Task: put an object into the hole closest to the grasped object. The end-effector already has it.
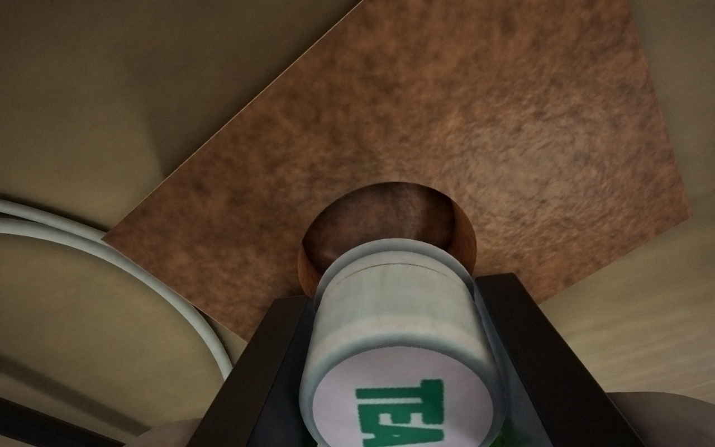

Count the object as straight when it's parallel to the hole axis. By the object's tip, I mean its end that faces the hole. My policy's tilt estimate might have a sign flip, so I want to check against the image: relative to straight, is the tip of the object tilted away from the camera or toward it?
The tip is tilted away from the camera.

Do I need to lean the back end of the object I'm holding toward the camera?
No.

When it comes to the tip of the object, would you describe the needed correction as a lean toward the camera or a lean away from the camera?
Toward

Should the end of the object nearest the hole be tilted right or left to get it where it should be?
left

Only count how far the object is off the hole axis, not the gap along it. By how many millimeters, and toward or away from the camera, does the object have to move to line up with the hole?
6 mm toward the camera.

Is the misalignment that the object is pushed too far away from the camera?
Yes

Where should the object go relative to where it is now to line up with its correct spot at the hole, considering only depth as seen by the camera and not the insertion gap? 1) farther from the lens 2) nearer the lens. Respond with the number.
2
